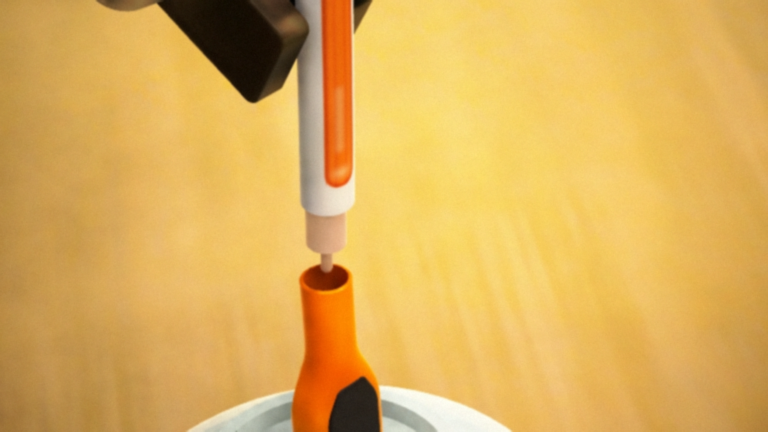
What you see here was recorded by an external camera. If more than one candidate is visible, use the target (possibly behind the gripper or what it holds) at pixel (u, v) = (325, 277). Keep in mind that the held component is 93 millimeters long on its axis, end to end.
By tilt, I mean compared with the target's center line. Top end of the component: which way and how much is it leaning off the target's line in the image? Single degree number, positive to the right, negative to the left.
2°
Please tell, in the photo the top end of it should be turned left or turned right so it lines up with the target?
left
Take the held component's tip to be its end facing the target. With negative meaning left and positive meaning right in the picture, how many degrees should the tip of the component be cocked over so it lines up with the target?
2°
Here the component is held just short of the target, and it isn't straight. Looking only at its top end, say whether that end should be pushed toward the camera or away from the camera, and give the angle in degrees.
Away from the camera, 3°
